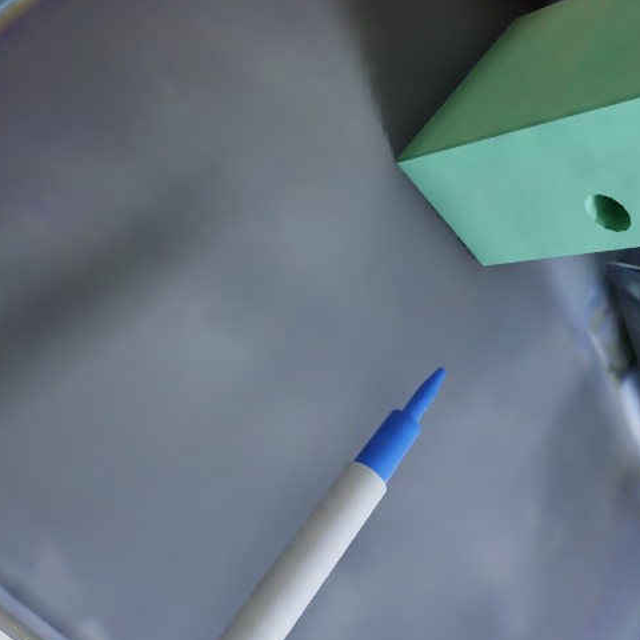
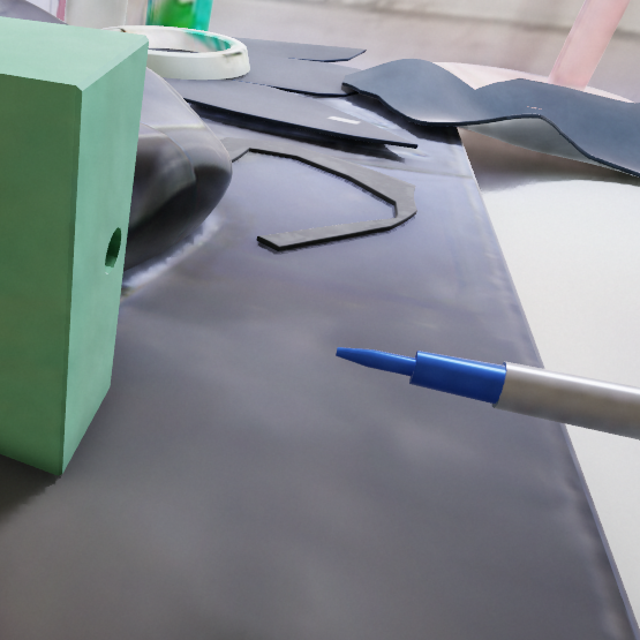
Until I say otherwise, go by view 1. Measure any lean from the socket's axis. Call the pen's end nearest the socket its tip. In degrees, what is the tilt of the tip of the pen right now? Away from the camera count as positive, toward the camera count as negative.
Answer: +9.1°

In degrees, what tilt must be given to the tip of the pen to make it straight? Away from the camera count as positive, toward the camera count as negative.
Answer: -9.1°

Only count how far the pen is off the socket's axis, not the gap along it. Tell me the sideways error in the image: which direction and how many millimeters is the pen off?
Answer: Left, 6.2 mm

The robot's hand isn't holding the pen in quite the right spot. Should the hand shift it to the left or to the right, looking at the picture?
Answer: It should shift it to the right.
